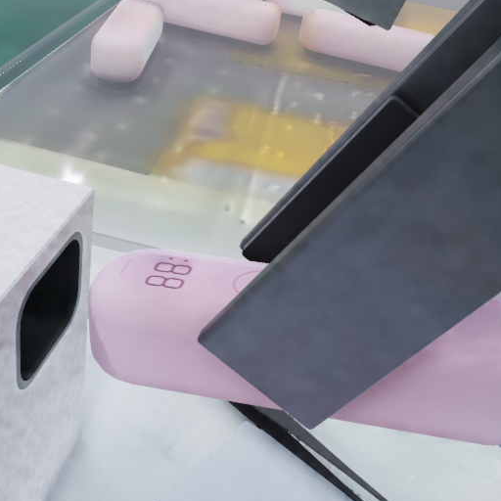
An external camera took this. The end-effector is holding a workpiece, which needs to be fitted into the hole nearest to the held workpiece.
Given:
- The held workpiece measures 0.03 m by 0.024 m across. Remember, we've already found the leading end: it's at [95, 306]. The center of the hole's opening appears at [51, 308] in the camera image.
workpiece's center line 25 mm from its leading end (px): [198, 322]
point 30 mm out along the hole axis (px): [177, 342]
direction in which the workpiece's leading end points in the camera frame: [-0.97, -0.12, 0.19]
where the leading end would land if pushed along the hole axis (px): [64, 297]
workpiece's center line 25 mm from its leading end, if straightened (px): [197, 333]

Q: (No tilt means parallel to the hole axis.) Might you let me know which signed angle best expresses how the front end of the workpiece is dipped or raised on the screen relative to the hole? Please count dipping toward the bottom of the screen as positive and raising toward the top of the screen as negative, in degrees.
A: +6°

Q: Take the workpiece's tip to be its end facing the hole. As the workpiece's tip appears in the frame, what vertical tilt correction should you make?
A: Tip tilted up

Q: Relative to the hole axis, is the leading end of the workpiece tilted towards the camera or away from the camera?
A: away

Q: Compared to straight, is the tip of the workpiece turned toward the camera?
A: No

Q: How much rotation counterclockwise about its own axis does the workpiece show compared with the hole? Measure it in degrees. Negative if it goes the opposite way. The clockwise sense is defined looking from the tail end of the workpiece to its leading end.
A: -5

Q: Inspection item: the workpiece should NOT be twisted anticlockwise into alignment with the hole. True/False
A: False

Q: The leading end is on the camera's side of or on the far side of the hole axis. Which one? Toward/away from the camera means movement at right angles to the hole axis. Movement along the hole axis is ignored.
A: far side
